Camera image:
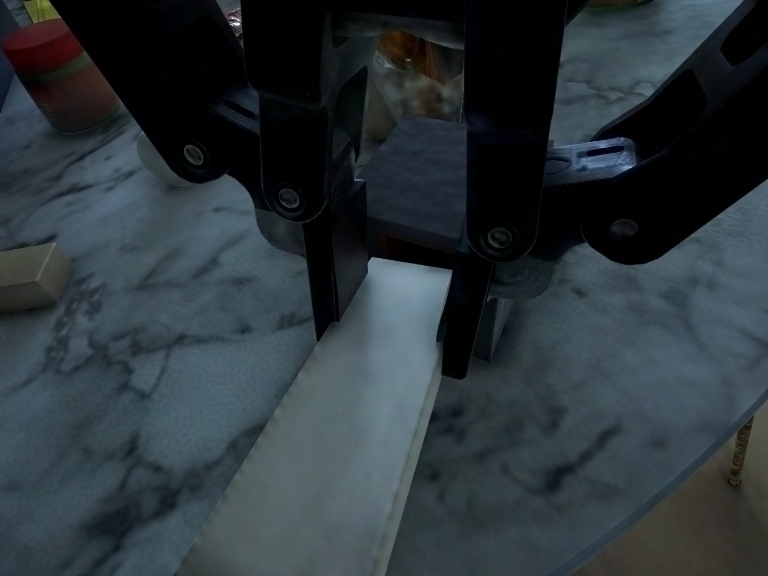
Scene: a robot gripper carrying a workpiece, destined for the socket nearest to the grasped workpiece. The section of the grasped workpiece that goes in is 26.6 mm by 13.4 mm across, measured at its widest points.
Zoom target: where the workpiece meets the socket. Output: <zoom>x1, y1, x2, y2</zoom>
<zoom>150, 106, 620, 576</zoom>
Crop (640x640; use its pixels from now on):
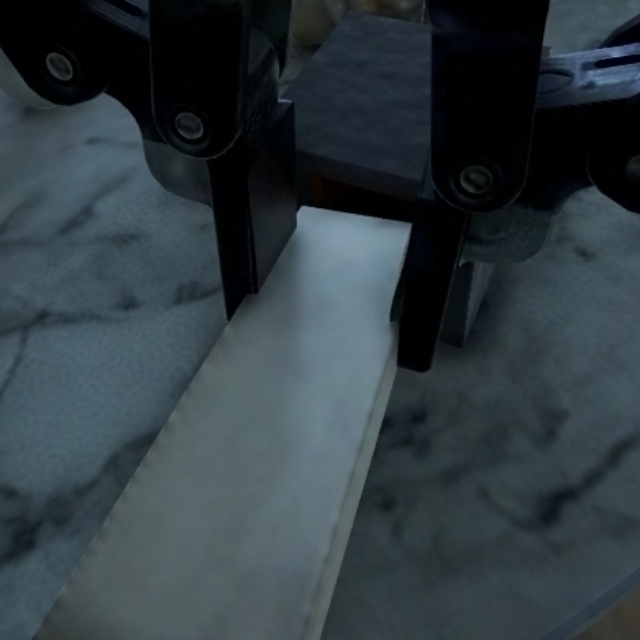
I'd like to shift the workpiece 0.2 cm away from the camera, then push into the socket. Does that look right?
No. Tilt the workpiece's tail end 4° left and 19° away from the camera, pivoting on its leading end. Then make that move, and guide it straight in.
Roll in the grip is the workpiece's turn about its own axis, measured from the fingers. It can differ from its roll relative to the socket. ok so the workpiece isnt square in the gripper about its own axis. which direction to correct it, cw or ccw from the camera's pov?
cw
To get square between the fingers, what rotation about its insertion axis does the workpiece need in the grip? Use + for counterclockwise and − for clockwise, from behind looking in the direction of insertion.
-3°
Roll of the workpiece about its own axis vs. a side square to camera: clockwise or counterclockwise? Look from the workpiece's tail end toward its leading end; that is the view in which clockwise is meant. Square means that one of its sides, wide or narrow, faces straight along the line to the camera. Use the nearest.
Counterclockwise
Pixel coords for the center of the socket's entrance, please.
(379, 215)
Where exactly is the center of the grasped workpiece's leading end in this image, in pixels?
(362, 241)
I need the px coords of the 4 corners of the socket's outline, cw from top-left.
(320, 176), (440, 209), (437, 253), (325, 220)
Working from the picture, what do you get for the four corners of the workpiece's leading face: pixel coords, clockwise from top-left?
(301, 203), (429, 224), (423, 278), (301, 256)
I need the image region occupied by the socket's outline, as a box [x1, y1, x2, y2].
[320, 176, 440, 253]
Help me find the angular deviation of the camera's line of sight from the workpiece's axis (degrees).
36°
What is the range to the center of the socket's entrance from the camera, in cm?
14.7 cm
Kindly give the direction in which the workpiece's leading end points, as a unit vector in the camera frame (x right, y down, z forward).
[0.29, -0.55, 0.79]
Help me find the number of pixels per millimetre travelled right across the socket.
4.6
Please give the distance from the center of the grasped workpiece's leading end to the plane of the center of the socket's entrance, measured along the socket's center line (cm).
1.0 cm
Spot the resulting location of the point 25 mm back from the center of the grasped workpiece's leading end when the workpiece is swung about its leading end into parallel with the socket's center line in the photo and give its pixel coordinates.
(308, 336)
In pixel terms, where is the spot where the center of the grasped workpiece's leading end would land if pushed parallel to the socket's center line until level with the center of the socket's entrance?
(380, 209)
